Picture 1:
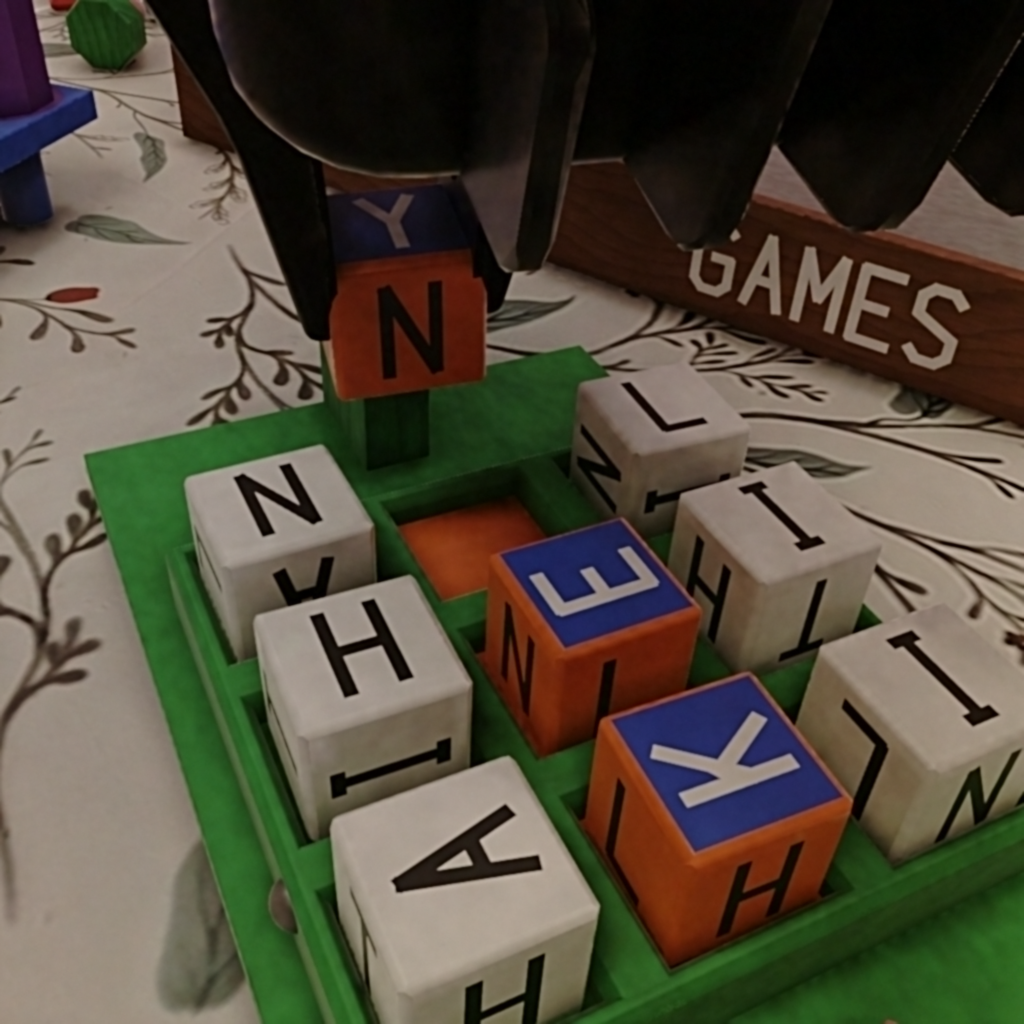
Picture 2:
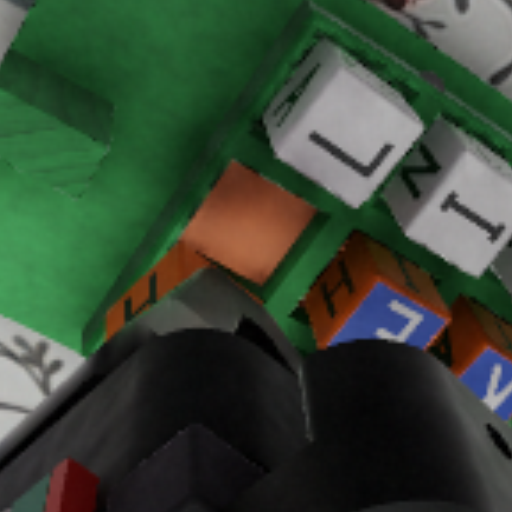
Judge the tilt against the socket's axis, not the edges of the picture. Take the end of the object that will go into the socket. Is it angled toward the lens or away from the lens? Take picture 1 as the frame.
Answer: Away from the lens
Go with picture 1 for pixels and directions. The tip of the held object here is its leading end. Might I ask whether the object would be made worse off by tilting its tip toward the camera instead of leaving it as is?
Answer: No
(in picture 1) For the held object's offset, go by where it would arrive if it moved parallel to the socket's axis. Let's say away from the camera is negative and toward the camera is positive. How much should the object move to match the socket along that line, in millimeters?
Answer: +6.8 mm
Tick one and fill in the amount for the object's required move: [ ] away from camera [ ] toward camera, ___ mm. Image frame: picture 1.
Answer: Toward camera, 6.8 mm
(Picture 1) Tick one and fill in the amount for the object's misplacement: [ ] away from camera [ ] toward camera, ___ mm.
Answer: Away from camera, 6.8 mm
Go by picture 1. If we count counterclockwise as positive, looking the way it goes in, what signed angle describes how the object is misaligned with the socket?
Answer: -10°
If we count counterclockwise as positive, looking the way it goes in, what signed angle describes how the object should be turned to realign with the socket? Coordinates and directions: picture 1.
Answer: 10°
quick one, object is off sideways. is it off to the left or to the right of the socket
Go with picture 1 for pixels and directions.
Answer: to the left
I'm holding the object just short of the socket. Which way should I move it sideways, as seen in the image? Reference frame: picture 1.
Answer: Right.
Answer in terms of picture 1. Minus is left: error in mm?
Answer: -12.1 mm
